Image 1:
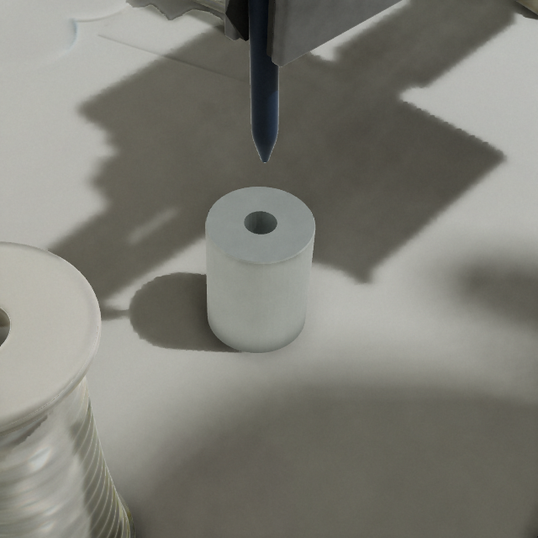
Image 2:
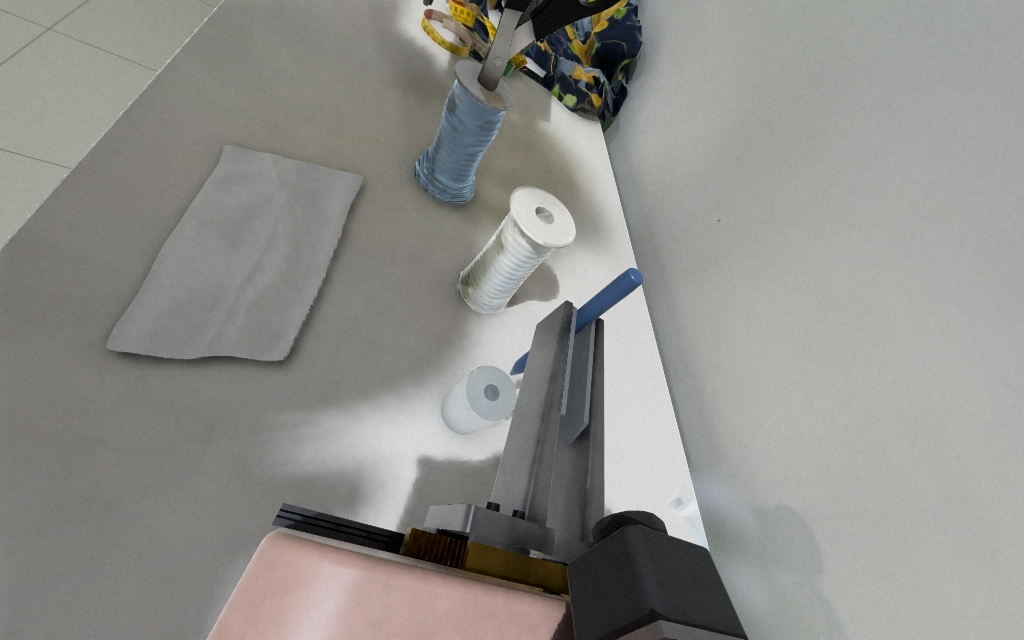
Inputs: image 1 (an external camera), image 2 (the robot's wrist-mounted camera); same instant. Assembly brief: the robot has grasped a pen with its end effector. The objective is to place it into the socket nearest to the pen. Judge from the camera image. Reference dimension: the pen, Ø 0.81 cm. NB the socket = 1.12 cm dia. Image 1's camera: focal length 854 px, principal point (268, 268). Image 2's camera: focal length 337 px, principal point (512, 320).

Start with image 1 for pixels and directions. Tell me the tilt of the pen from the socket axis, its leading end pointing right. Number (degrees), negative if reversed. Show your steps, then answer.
Leading end at (264, 163)
50 mm back along its center line: (264, 25)
If it were straight, that would be at (271, 19)
The difference has a component of 6.6 px left
At about 3.75 px/mm, that's 6.6 / 3.75 = 1.8 mm
Its rear end leans asin(1.8 / 50) = 2° that way, so its leading end points right
Answer: 2
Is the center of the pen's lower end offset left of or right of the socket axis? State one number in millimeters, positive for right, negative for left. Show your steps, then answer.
Leading end at (264, 163), socket at (260, 222)
Gap along the axis ≈ 28.7 mm
Pushed straight in, it lands at (261, 229)
Its miss has a component of 1.6 px right
Scale that way ≈ 2.97 px/mm
Offset = 1.6 / 2.97 = 0.5 mm
Answer: 0.5
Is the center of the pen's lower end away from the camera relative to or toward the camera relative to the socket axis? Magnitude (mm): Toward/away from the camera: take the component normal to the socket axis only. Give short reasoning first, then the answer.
Image 1: leading end at (264, 163), socket at (260, 222)
Image 2: leading end at (510, 374), socket at (491, 392)
Let g be the gap along the axis, d the offset away from image 1's camera, and s the offset to the right in image 1
s ≈ 0.5 mm
In image 1 it looks 18.5 mm out along the axis: 0.72 g + 0.69 d = 18.5
In image 2 it looks -3.1 mm across the axis (down is positive): 0.99 d - 0.16 s = -3.1
Solving: g = 28.6 mm, d = -3.1 mm
Answer: Toward, 3.1 mm
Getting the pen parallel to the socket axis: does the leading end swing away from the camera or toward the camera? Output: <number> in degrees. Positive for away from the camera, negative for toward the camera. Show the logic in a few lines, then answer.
If it were straight, the pen would be seen about 50° from end-on
It's seen about 47° from end-on
Its rear end leans 50 - 47 = 3° toward the camera, so its leading end points away from the camera
Answer: -3
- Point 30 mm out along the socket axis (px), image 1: (263, 153)
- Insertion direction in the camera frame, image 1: [-0.04, 0.68, 0.73]
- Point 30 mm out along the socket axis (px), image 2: (514, 378)
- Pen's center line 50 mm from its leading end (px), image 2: (559, 335)
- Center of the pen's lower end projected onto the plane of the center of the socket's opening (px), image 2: (489, 388)
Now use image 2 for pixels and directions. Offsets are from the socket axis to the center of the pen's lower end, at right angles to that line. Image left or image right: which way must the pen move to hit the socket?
Image right
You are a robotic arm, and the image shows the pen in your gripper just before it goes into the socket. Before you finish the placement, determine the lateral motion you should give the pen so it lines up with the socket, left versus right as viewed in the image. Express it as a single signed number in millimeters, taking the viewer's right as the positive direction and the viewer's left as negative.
+1.9 mm
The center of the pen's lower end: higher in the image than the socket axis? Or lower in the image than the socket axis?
Higher
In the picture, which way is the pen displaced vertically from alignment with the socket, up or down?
Up
